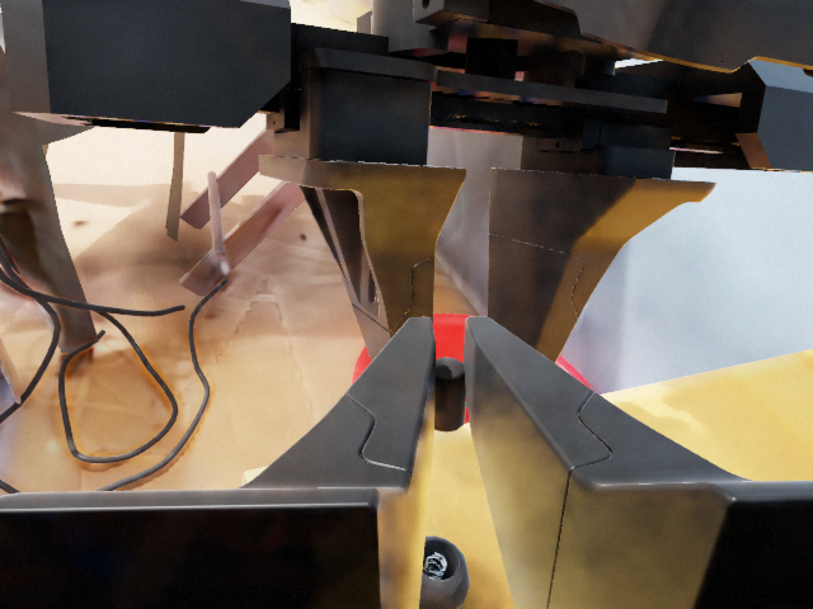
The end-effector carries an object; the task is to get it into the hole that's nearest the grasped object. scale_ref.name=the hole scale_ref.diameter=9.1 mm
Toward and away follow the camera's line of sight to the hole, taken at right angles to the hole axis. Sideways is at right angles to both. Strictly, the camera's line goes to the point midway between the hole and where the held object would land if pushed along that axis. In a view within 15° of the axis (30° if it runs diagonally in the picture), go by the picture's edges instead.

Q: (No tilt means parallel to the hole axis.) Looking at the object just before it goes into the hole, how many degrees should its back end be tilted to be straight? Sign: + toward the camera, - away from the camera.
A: +3.2°
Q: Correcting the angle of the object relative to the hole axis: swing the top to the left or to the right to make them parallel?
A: Right
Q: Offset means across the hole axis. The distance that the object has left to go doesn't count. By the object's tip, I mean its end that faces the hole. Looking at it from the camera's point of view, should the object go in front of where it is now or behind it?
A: front
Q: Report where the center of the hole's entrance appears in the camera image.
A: [438, 559]
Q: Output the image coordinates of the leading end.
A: [445, 420]
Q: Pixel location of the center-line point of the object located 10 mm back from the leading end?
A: [446, 379]
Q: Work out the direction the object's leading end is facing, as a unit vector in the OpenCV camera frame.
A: [0.00, 0.88, 0.47]
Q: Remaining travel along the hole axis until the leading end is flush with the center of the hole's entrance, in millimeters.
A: 35.7 mm
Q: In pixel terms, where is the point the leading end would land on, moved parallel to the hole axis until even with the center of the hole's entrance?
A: [408, 524]
